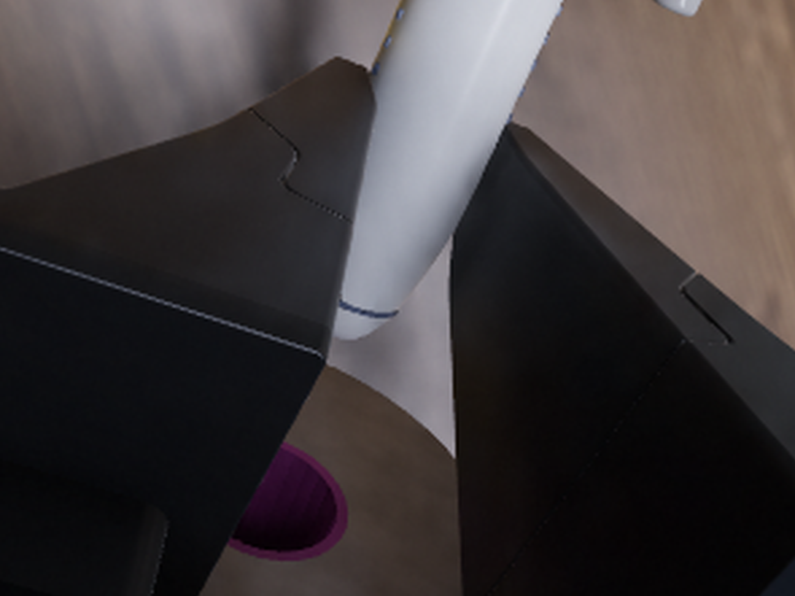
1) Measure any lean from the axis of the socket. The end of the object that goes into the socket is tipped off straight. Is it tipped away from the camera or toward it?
toward
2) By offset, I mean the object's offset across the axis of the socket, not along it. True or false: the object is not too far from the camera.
False
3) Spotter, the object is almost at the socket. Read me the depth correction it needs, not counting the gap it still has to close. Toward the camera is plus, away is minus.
+6.1 mm
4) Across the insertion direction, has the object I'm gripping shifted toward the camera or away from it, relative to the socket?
It has shifted away from the camera.
